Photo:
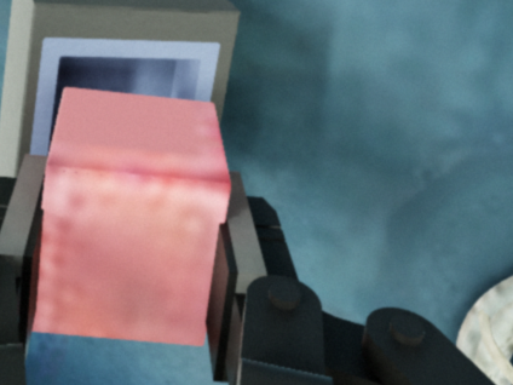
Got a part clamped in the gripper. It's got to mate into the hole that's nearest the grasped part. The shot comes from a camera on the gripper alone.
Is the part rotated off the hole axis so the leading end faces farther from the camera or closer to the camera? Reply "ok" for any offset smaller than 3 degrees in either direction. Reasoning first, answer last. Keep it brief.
Leading end at [130, 165]
30 mm back along its center line: [128, 247]
If it were straight, that would be at [166, 248]
The difference has a component of 14.8 px closer to the camera
At about 4.11 px/mm, that's 14.8 / 4.11 = 3.6 mm
Its rear end leans asin(3.6 / 30) = 7° that way, so its leading end points farther from the camera
Answer: Farther
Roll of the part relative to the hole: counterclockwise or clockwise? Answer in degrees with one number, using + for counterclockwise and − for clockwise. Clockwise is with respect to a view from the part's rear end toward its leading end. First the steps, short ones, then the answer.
Across its leading end, its midline runs from [56, 157] to [203, 172]
Matched to the hole, that would run from [56, 156] to [203, 173]
So it's rolled about 1° counterclockwise
Answer: 1
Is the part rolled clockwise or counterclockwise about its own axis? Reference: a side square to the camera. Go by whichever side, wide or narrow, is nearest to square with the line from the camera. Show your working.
Across its leading end, its midline runs from [56, 157] to [203, 172]
Square to the camera, that would run from [55, 163] to [204, 166]
So it's rolled about 6° clockwise
Answer: Clockwise
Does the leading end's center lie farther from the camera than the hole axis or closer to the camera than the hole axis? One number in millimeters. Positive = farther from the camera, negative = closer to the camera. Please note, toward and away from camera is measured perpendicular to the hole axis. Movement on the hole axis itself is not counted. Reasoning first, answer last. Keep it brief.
Leading end at [130, 165], hole at [122, 127]
Gap along the axis ≈ 13.7 mm
Pushed straight in, it lands at [117, 135]
Its miss has a component of 4.7 px farther from the camera
Scale that way ≈ 3.44 px/mm
Offset = 4.7 / 3.44 = 1.4 mm
Answer: 1.4
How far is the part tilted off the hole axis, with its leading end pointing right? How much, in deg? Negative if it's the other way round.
13
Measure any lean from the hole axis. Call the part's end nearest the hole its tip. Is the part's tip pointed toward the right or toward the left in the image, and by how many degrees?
Toward the right, 13°
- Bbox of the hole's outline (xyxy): [42, 56, 201, 196]
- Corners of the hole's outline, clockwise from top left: [59, 56], [201, 59], [178, 191], [42, 196]
